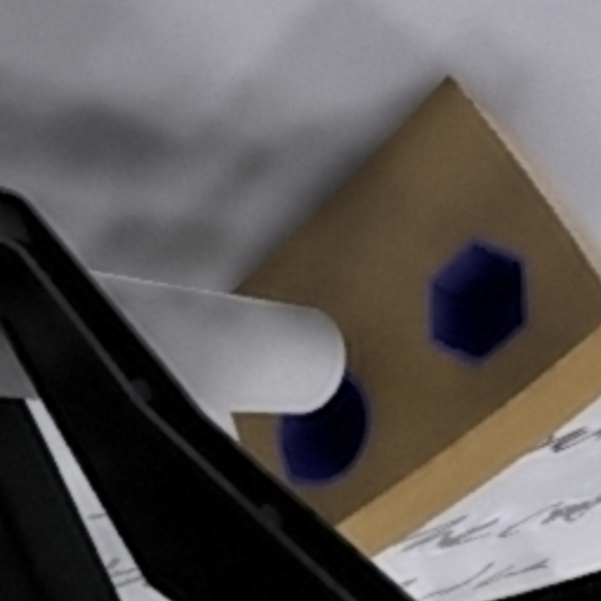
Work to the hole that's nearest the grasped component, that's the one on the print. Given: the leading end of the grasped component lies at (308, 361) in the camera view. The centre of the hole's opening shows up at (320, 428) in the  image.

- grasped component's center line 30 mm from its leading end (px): (174, 347)
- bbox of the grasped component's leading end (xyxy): [269, 309, 349, 413]
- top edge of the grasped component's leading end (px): (317, 309)
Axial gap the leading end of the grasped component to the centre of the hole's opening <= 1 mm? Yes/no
no
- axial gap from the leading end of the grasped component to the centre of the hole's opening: 12.6 mm
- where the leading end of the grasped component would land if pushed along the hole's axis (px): (352, 374)
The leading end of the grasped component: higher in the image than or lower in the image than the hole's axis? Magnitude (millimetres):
higher, 10.3 mm
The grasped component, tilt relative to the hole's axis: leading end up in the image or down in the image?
up
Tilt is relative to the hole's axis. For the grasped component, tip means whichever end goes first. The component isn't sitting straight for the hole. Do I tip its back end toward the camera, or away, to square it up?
Away
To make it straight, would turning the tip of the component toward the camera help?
Yes
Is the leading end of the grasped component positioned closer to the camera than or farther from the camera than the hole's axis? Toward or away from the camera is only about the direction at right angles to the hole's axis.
closer
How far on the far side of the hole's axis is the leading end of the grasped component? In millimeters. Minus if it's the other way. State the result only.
-3.5
